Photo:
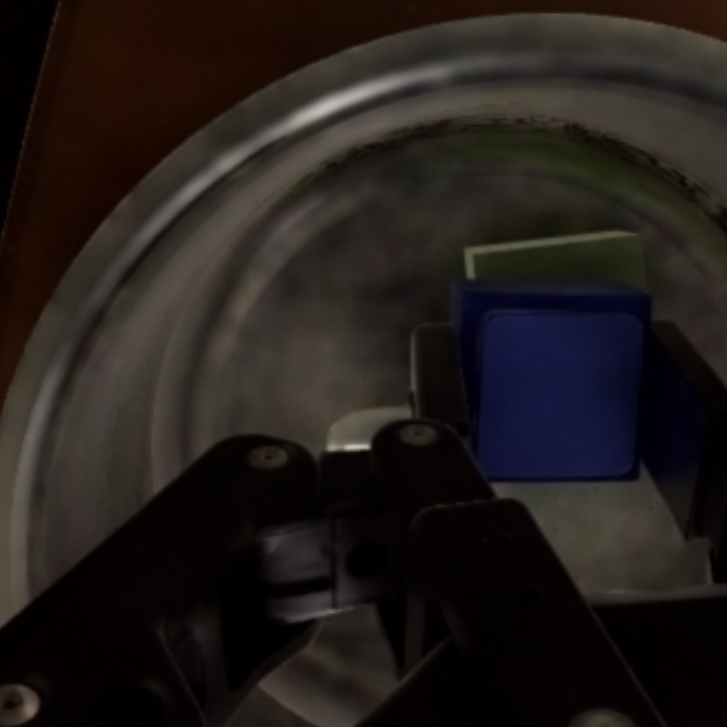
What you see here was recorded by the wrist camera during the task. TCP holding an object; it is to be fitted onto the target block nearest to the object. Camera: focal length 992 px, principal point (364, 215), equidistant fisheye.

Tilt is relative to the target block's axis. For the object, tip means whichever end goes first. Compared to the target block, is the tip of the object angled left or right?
Left.
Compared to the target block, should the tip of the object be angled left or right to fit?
Right.
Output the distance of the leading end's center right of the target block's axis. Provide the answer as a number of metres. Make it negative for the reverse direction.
-0.006
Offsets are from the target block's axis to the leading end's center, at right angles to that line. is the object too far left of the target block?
yes
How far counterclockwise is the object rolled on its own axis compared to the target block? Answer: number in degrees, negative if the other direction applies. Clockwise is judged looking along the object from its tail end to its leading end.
-8.1
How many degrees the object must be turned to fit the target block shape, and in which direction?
8.1° counterclockwise
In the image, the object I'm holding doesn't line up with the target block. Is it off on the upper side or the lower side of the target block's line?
lower
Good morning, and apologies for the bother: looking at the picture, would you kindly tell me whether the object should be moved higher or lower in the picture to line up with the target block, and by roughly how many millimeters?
Higher, by 6 mm
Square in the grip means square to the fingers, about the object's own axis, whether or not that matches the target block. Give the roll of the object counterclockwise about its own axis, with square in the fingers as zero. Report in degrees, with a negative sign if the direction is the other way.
-1.3
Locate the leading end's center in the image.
(533, 367)
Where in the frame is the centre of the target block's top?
(566, 330)
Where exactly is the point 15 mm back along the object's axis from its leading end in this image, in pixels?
(549, 384)
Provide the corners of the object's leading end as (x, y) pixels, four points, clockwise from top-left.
(450, 277), (622, 281), (610, 450), (442, 450)
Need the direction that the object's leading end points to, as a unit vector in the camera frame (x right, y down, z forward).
[-0.02, -0.04, 1.00]
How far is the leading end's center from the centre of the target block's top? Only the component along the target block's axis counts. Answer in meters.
Hard to tell from nearly end-on: about 0.000 to 0.013 m. A look from the side would help.
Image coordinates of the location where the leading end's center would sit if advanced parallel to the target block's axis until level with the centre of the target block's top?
(531, 364)
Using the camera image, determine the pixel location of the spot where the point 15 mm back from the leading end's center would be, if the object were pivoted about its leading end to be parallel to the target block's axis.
(546, 384)
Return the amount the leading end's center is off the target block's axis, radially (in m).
0.009 m
